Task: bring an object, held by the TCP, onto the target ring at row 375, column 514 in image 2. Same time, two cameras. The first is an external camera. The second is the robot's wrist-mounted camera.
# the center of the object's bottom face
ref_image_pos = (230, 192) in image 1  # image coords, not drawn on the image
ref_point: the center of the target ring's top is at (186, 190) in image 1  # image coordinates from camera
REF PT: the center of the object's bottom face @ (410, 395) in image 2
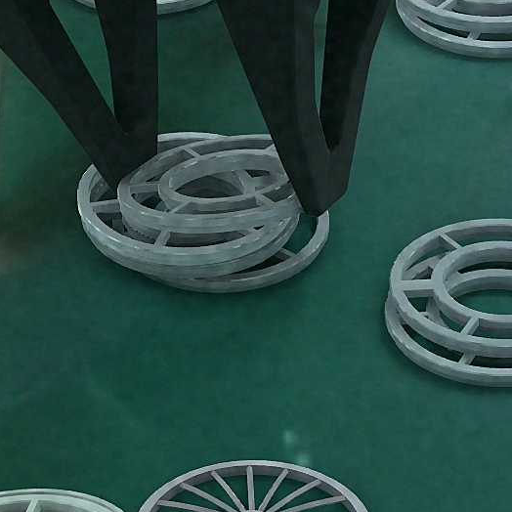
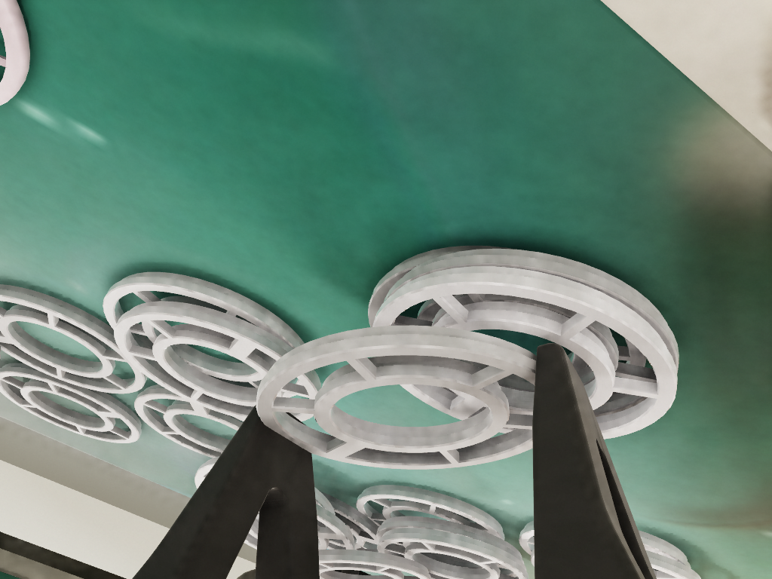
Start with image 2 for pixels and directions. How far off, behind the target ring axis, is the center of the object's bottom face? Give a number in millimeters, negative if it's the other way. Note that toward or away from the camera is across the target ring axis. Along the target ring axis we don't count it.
1.8

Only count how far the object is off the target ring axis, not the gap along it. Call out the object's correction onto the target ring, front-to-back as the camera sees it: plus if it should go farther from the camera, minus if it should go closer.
-1.8 mm

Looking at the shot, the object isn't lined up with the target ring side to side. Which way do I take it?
Right

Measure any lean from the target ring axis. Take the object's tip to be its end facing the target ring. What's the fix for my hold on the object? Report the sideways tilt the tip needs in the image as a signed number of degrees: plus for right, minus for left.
14°

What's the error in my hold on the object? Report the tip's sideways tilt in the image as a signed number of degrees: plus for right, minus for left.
-14°
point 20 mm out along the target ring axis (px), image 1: (185, 119)
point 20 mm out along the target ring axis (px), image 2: (493, 484)
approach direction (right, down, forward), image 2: [0.26, -0.81, 0.53]
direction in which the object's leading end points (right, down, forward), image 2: [0.03, -0.84, 0.54]
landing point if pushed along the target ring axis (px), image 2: (421, 357)
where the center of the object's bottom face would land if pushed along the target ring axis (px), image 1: (230, 219)

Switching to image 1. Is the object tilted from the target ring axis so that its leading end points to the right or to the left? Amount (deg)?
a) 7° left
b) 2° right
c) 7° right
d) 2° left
c

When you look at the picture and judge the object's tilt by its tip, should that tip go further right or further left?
The tip should go further left.
